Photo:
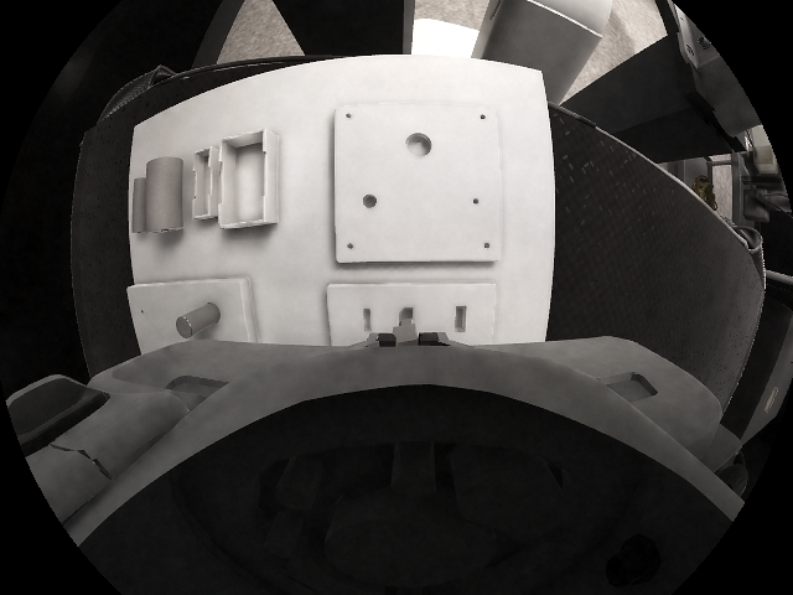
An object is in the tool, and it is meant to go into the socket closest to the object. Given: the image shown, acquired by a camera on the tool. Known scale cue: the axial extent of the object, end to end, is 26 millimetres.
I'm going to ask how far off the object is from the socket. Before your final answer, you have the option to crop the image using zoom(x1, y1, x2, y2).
zoom(310, 250, 440, 380)
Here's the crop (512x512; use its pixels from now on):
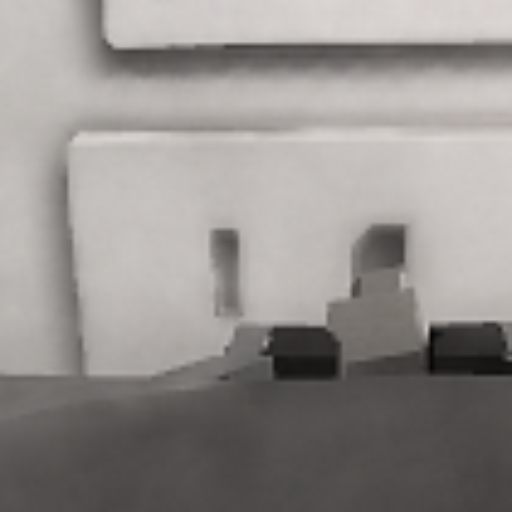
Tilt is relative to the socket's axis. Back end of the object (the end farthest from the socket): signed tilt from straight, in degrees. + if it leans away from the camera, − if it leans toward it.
12°
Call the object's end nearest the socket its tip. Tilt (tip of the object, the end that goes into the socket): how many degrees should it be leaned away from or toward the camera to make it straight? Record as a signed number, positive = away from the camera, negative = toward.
12°
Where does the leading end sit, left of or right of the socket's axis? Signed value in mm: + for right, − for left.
0.2
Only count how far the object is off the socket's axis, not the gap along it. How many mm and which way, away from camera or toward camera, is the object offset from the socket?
1.9 mm toward the camera.
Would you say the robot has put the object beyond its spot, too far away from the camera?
No
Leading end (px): (385, 316)
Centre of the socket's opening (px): (380, 277)
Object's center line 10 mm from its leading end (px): (386, 354)
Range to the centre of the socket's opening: 19.0 cm
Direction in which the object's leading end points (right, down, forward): [0.02, -0.44, 0.90]
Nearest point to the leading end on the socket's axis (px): (384, 328)
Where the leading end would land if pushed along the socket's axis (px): (381, 266)
